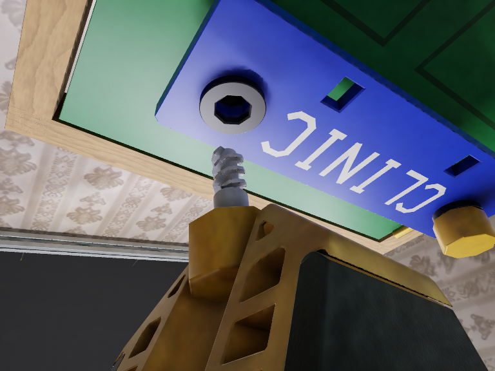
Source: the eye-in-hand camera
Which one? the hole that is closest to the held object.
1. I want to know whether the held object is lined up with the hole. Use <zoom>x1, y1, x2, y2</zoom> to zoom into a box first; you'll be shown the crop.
<zoom>130, 80, 350, 300</zoom>
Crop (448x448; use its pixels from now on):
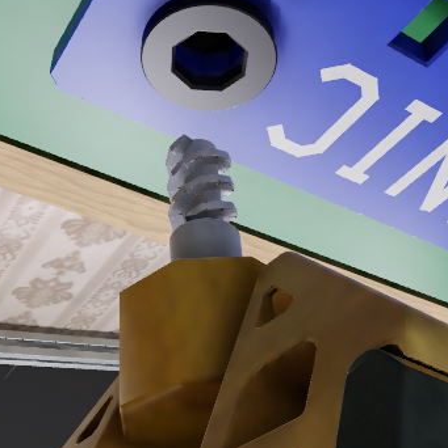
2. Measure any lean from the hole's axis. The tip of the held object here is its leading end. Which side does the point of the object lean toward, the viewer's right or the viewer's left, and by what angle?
The viewer's left, 3°
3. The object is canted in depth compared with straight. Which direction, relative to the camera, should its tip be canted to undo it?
Away from the camera
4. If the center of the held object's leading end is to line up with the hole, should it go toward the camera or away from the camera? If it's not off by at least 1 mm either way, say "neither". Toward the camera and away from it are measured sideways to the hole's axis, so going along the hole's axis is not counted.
Toward
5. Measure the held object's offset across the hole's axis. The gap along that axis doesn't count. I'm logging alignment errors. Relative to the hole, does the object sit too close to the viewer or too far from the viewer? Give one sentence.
It sits too far from the viewer.
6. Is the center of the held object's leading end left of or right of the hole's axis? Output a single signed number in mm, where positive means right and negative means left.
-2.1
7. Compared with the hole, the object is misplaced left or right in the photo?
Left
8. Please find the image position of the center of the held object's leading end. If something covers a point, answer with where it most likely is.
(197, 150)
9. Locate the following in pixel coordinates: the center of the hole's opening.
(209, 61)
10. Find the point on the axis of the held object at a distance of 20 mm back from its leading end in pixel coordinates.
(206, 253)
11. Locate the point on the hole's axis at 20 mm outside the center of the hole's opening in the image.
(210, 143)
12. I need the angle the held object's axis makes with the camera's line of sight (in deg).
48°
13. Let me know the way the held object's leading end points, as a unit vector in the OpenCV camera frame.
[-0.09, -0.80, 0.59]
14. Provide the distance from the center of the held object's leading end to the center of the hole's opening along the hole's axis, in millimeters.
19.6 mm
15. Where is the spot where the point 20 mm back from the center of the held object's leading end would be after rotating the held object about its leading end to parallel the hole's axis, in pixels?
(197, 251)
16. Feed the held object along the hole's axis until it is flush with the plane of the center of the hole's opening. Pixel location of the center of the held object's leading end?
(197, 70)
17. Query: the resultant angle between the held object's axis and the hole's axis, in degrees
4°
